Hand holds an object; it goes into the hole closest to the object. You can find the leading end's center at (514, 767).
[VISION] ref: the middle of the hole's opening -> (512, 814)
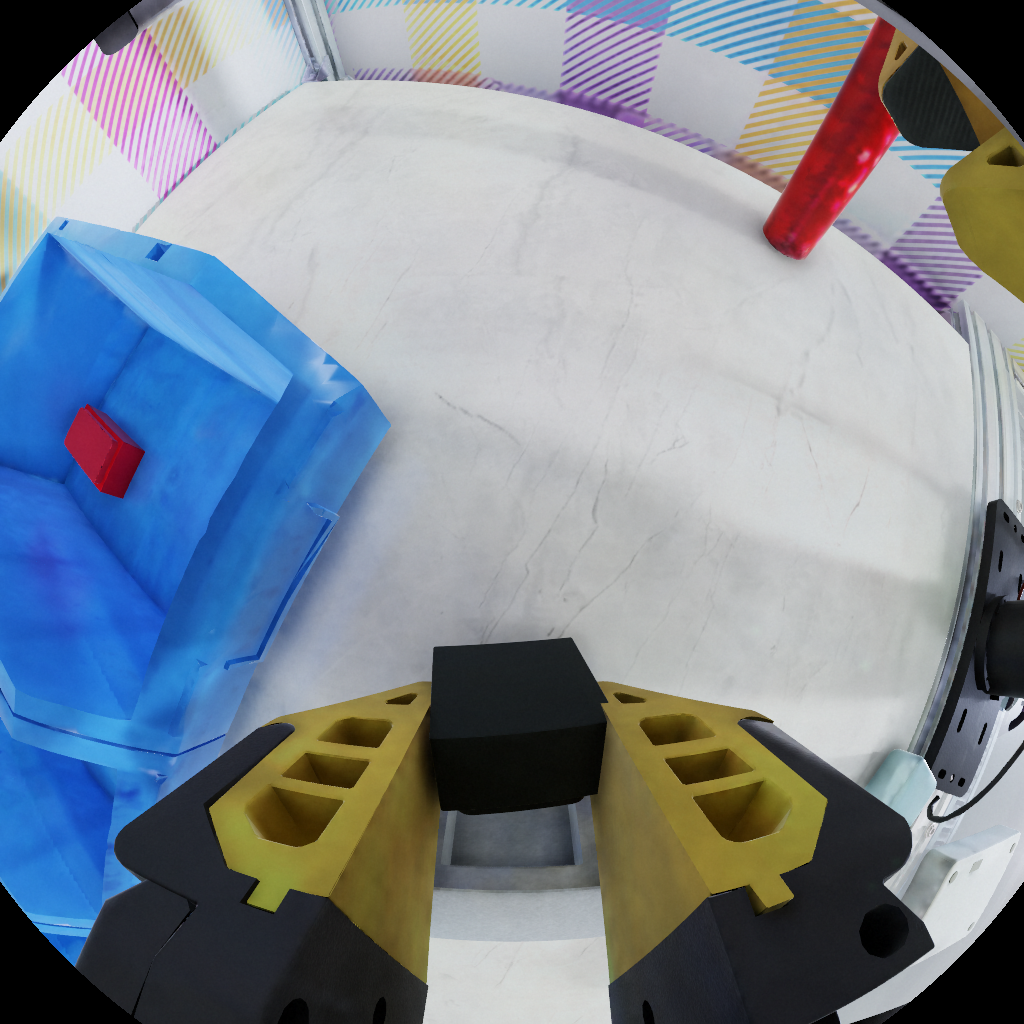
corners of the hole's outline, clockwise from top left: (454, 768), (570, 767), (583, 864), (440, 864)
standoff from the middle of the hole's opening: 21.5 mm
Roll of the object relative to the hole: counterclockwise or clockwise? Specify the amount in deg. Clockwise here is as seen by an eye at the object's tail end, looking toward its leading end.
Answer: counterclockwise, 8.1°
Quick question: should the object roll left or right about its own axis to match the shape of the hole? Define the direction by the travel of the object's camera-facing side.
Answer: left
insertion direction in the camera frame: [0.01, 0.97, 0.26]
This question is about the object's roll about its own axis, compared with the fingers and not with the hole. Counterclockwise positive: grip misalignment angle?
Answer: +7.9°
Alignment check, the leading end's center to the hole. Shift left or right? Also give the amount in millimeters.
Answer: left, 0.7 mm
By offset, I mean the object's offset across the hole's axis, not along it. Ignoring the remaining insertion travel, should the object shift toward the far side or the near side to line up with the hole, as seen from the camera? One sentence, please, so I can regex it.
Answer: It should shift toward the far side.
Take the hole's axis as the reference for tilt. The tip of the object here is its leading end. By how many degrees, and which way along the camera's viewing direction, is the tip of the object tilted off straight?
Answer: 3.2° toward the camera
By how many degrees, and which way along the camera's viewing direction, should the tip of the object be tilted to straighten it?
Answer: 3.2° away from the camera
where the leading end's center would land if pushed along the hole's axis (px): (514, 820)
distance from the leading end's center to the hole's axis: 2.0 mm
